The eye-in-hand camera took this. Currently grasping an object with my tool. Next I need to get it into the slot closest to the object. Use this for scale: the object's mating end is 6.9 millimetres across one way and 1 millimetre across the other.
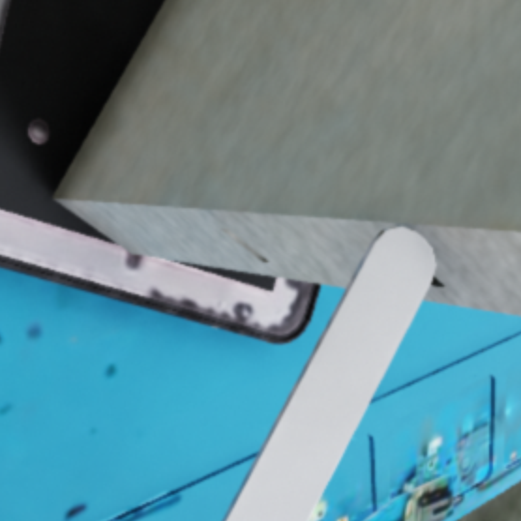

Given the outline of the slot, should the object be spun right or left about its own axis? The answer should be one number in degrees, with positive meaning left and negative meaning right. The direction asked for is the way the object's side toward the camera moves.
-17.1
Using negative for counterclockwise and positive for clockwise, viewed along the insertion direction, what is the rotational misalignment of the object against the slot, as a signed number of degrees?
-17.1°
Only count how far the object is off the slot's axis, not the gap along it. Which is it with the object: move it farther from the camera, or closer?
Move it farther from the camera, 9 mm.
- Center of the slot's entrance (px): (418, 266)
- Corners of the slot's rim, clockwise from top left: (388, 244), (402, 245), (446, 287), (432, 285)
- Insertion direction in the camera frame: [0.46, -0.88, 0.11]
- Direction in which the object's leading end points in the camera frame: [0.46, -0.88, 0.10]
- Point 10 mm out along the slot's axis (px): (373, 354)
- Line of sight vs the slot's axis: 71.2°
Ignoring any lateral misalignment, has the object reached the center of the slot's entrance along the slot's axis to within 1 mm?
Yes
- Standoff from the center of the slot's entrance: 0 mm
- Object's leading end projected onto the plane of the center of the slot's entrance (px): (419, 229)
